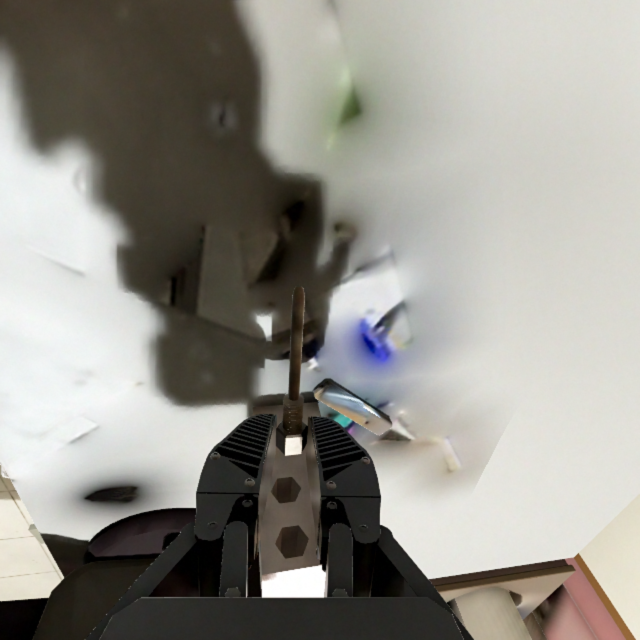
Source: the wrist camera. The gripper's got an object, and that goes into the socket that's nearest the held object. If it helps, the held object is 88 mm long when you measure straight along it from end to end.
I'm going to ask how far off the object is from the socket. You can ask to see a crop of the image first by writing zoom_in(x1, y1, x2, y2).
zoom_in(190, 360, 390, 560)
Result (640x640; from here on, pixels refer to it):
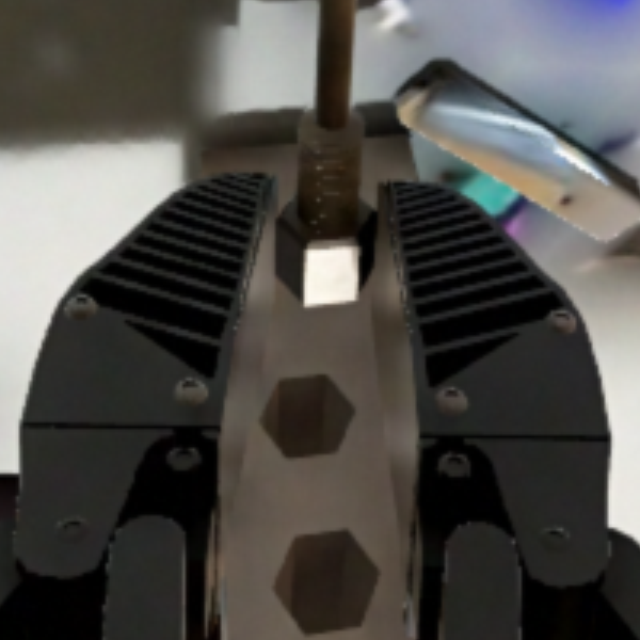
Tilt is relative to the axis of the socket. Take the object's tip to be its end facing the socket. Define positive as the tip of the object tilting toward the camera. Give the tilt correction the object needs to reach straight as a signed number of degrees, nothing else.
-9
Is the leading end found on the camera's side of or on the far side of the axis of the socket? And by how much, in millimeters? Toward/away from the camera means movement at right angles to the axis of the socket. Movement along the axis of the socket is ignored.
Far side, 3.3 mm
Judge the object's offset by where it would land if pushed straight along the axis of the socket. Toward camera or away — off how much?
3.3 mm away from the camera.
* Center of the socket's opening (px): (307, 415)
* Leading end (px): (324, 274)
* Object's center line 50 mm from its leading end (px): (336, 11)
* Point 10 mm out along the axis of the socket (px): (309, 382)
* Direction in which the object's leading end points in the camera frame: [-0.07, 0.90, 0.44]
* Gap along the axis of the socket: 34.6 mm
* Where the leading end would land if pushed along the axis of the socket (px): (316, 398)
